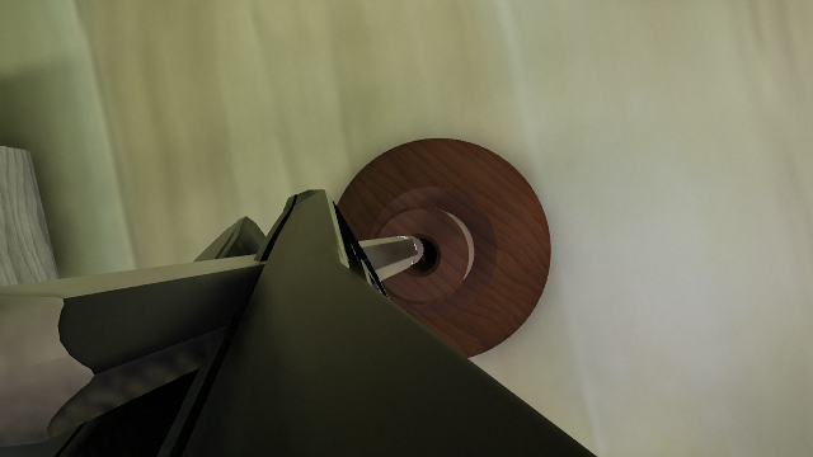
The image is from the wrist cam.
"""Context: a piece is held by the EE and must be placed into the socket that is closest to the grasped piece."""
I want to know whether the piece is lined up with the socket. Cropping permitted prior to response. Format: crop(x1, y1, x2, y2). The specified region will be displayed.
crop(350, 200, 480, 330)
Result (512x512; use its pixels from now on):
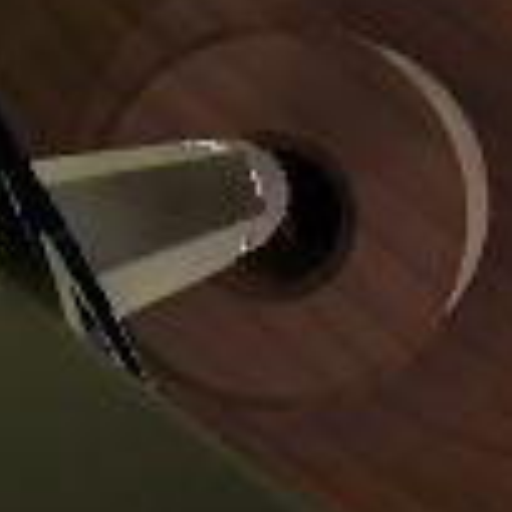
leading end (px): (239, 193)
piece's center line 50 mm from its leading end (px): (130, 224)
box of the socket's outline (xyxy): [195, 139, 347, 292]
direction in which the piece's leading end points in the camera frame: [0.12, -0.01, 0.99]
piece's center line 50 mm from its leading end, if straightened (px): (126, 217)
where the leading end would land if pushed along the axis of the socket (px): (240, 193)

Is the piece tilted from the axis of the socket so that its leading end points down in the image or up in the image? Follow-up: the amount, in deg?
0°

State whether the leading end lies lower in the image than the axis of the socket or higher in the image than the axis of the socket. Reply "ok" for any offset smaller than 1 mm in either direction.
higher

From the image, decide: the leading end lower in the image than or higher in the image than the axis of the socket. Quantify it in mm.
higher, 1.5 mm

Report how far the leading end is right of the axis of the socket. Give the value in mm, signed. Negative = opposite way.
-2.1

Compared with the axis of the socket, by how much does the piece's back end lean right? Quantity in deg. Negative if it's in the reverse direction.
0
